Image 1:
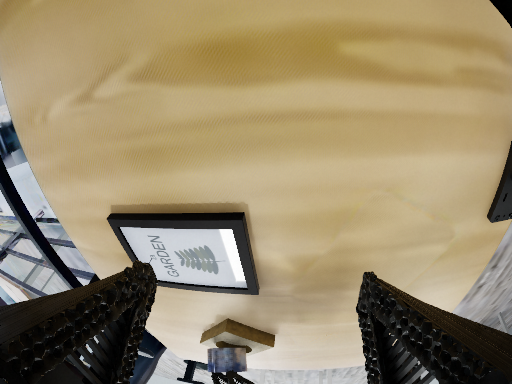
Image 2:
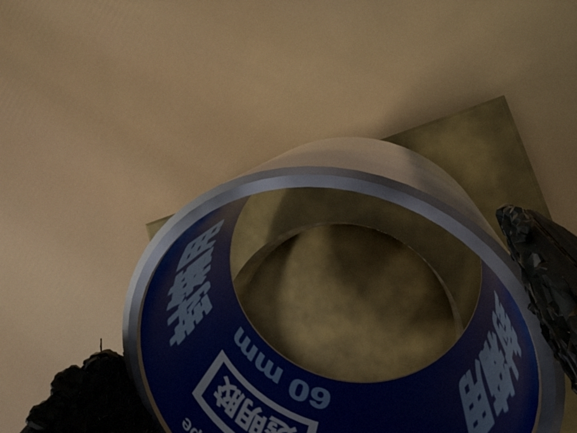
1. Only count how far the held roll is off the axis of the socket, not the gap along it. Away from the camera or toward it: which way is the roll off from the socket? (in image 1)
toward
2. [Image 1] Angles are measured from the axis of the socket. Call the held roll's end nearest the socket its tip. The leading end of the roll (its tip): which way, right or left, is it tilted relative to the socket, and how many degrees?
Left, 13°
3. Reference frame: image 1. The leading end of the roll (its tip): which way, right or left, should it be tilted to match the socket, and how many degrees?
Right, 13°
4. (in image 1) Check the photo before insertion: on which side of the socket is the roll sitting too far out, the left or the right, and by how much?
The left, 14.8 mm
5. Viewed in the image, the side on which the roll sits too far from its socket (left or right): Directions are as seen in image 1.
Left
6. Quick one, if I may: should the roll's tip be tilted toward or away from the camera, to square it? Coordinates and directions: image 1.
Away
